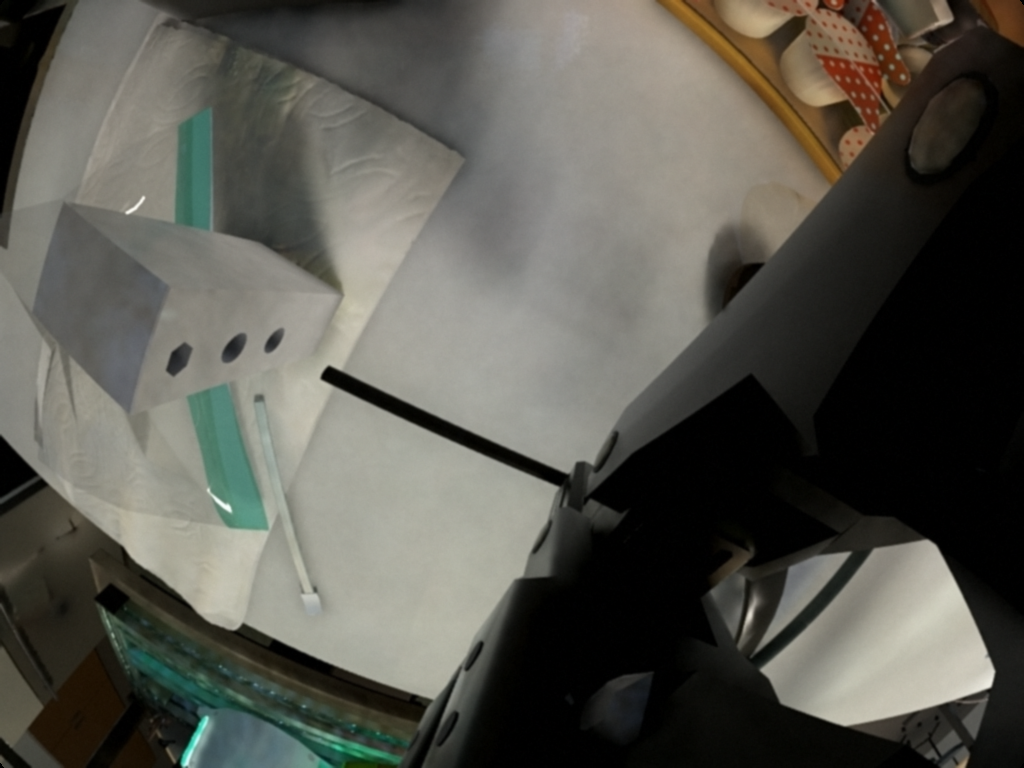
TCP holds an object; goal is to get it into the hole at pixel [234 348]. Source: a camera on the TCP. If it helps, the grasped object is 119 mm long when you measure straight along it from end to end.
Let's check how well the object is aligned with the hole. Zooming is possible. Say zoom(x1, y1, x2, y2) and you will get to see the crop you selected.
zoom(140, 160, 500, 520)
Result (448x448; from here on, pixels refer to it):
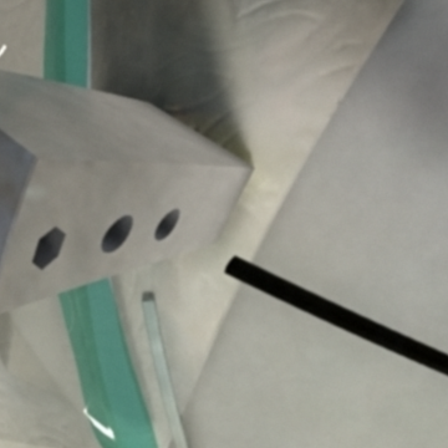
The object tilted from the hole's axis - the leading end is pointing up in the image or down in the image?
Down
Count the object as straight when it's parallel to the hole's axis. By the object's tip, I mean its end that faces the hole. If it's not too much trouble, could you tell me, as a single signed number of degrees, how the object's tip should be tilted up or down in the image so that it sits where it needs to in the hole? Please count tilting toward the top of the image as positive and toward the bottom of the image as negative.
+6°
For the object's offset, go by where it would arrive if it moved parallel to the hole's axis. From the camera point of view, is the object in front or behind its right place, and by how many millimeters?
Behind, 2.2 mm
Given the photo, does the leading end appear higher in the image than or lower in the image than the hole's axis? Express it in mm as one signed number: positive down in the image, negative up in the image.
-6.9
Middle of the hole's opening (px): (117, 234)
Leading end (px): (230, 264)
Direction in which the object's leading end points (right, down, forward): [-0.89, -0.42, -0.15]
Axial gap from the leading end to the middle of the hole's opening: 21.9 mm
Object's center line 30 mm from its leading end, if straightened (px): (370, 349)
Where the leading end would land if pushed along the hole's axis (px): (140, 205)
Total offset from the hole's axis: 7.2 mm
